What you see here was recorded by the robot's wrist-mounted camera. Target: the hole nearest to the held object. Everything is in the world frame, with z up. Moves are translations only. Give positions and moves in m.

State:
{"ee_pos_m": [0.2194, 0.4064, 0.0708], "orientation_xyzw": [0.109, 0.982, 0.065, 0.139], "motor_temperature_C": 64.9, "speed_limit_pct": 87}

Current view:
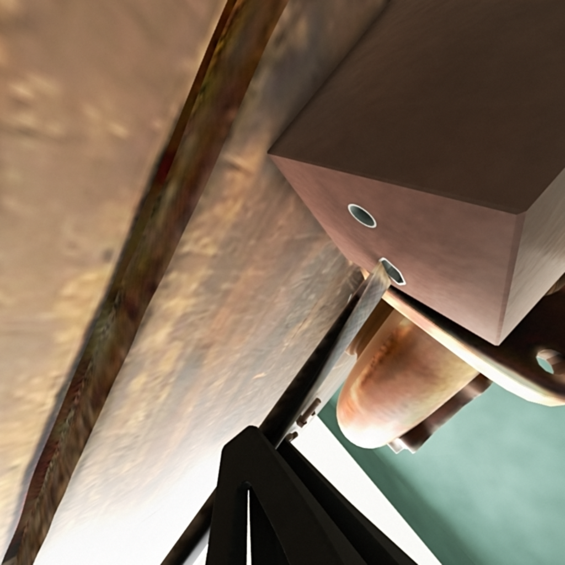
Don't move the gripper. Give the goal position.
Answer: [0.2194, 0.4064, 0.0708]
